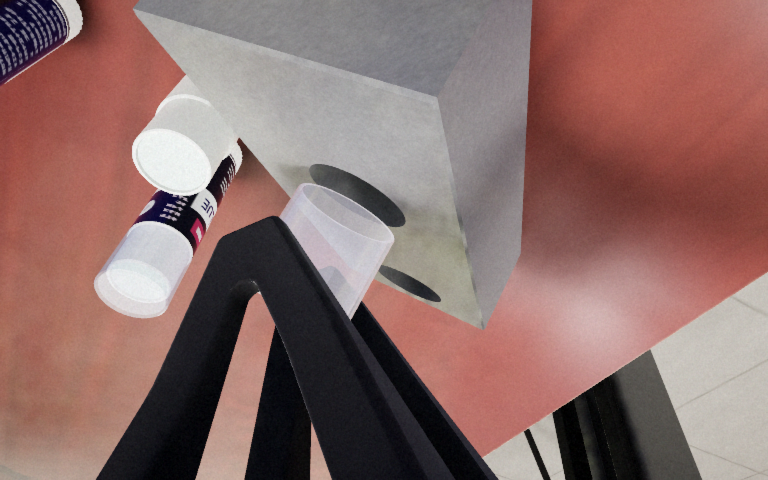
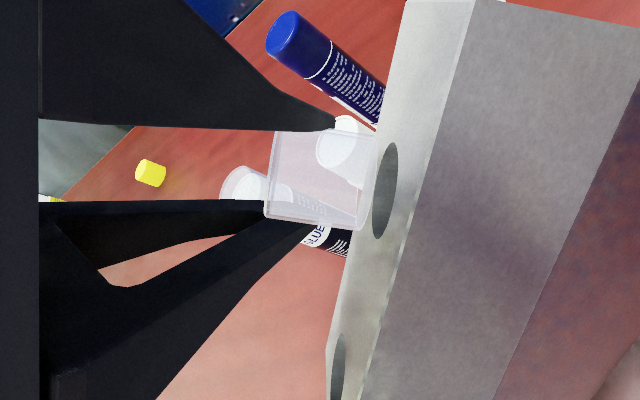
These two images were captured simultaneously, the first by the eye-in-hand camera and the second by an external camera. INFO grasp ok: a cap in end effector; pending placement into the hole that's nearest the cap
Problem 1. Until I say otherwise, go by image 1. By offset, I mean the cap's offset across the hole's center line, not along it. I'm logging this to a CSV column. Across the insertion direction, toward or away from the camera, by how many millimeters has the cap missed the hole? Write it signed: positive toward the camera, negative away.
1.6
